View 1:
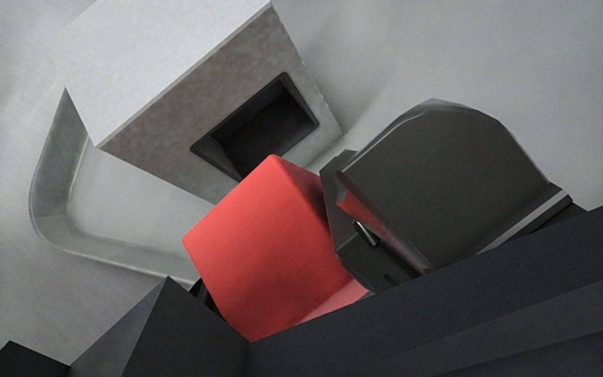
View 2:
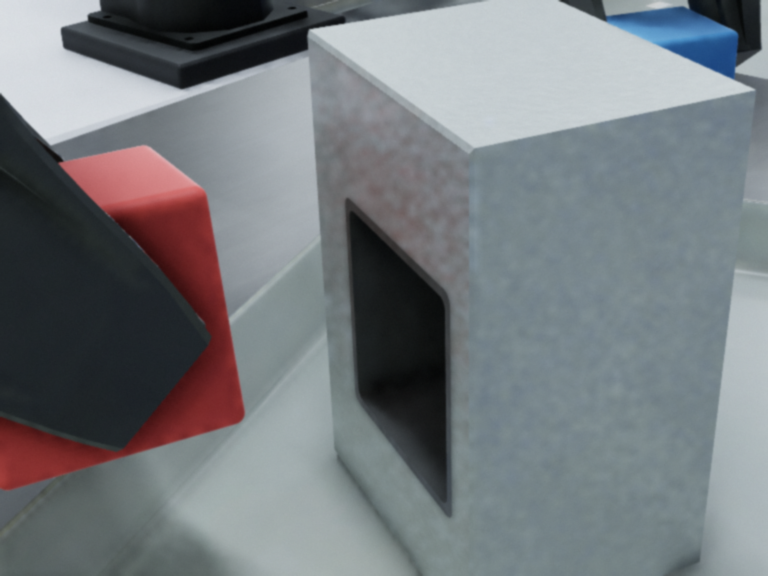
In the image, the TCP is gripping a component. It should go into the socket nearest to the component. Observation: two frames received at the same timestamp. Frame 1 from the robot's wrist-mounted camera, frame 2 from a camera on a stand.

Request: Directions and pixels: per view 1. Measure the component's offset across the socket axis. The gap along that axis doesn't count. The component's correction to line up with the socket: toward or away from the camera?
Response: Away

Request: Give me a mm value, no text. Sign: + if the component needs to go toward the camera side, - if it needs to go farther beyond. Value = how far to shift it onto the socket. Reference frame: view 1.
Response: -14.6

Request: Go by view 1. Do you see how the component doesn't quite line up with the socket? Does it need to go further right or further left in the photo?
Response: It needs to go further right.

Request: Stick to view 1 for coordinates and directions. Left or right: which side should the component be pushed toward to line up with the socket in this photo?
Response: right

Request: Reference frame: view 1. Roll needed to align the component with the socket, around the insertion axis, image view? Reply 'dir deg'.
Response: cw 9

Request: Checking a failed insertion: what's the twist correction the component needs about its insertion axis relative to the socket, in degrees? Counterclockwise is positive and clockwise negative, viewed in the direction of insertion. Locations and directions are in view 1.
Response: -9°

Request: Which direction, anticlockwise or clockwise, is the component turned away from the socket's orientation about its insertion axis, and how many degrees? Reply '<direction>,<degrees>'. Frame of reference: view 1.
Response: anticlockwise,9
